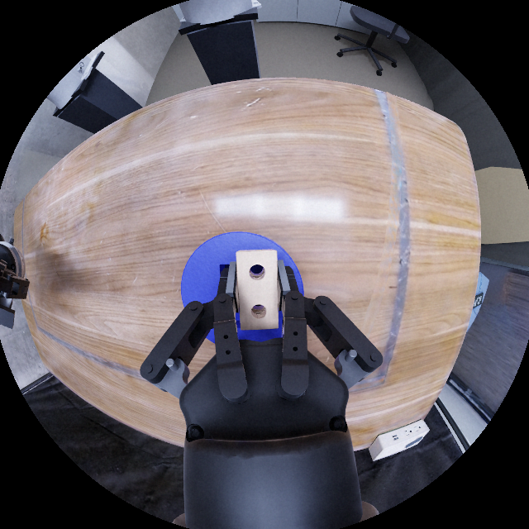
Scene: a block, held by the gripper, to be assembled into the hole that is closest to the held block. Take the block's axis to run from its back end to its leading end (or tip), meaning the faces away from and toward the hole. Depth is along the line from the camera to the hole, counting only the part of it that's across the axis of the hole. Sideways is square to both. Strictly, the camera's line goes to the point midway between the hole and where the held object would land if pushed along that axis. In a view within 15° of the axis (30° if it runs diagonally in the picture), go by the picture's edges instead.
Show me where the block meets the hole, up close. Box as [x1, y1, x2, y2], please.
[160, 220, 310, 370]
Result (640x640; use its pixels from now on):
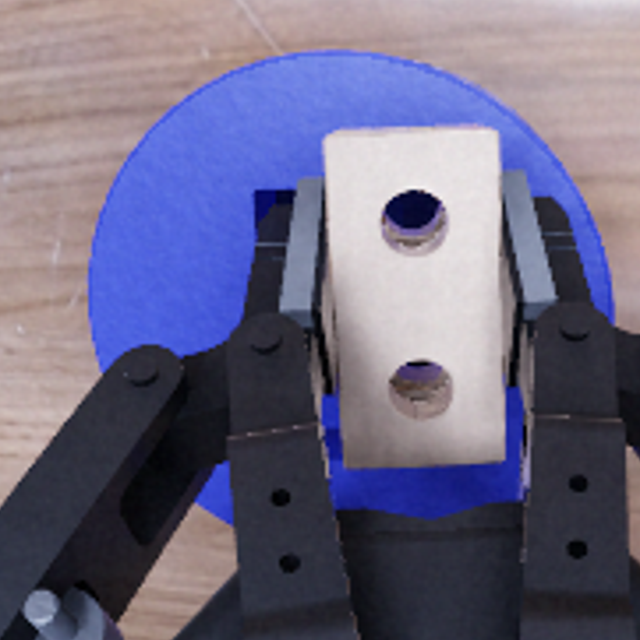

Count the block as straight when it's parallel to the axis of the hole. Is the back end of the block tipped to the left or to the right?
right

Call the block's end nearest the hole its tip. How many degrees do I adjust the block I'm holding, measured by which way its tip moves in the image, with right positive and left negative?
6°

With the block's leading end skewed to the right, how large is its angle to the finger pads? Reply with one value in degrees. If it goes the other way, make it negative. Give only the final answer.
0

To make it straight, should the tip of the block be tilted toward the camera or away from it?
The tip should be tilted 5° toward the camera.

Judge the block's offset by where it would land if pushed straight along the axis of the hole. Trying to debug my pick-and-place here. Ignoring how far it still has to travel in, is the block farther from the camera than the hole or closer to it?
Closer

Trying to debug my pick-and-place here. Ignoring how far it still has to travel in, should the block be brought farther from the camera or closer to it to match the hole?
Farther

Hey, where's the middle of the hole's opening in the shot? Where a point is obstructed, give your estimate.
(334, 330)

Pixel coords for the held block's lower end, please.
(413, 272)

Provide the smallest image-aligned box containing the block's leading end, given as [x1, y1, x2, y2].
[336, 124, 487, 411]

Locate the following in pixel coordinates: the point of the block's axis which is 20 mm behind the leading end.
(416, 295)

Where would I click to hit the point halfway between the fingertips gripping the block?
(413, 231)

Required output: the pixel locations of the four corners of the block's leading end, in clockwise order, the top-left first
(336, 129), (480, 124), (487, 404), (351, 411)

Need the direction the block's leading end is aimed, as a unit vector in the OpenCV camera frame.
[-0.06, -0.11, 0.99]

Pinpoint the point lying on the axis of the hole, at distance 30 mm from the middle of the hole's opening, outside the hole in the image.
(303, 379)

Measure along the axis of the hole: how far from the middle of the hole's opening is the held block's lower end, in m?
0.0036 m

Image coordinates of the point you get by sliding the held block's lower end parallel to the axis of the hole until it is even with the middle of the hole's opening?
(415, 268)
